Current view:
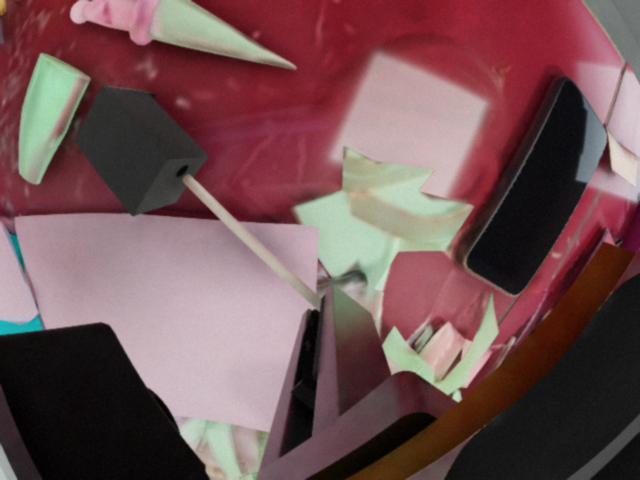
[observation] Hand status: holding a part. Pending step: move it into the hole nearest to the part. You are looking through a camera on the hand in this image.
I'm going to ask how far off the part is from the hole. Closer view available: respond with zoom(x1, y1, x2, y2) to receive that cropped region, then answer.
zoom(140, 140, 240, 240)
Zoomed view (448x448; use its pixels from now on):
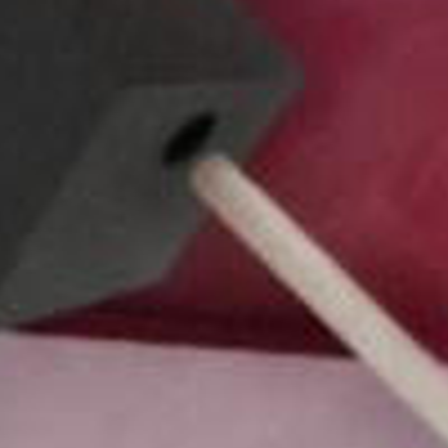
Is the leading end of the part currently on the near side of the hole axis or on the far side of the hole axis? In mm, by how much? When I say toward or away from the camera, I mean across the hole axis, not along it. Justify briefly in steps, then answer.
Leading end at [205, 168], hole at [189, 139]
Gap along the axis ≈ 3.2 mm
Pushed straight in, it lands at [184, 145]
Its miss has a component of 1.3 px to the far side
Scale that way ≈ 4.03 px/mm
Offset = 1.3 / 4.03 = 0.3 mm
Final answer: far side, 0.3 mm
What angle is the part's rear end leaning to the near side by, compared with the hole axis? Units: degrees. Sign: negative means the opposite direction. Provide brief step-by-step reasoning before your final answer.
If it were straight, the part would be seen about 69° from end-on
It's seen about 59° from end-on
Its rear end leans 69 - 59 = 10° to the near side, so its leading end points to the far side
Final answer: +10
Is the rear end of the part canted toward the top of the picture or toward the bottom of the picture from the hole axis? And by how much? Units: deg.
up, 1°
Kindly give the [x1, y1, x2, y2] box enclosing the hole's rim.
[161, 112, 215, 166]
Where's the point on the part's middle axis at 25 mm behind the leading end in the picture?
[381, 342]
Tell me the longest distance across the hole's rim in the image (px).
71 px
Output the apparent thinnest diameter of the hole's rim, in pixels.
27 px
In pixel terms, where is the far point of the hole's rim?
[198, 149]
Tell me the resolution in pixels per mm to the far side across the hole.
4.0
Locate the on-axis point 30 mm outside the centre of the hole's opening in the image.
[403, 363]
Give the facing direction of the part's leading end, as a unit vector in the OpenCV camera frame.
[-0.74, -0.66, 0.08]
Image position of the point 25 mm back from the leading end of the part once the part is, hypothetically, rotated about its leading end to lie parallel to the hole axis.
[384, 356]
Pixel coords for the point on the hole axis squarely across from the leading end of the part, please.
[210, 162]
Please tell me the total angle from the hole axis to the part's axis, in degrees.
9°
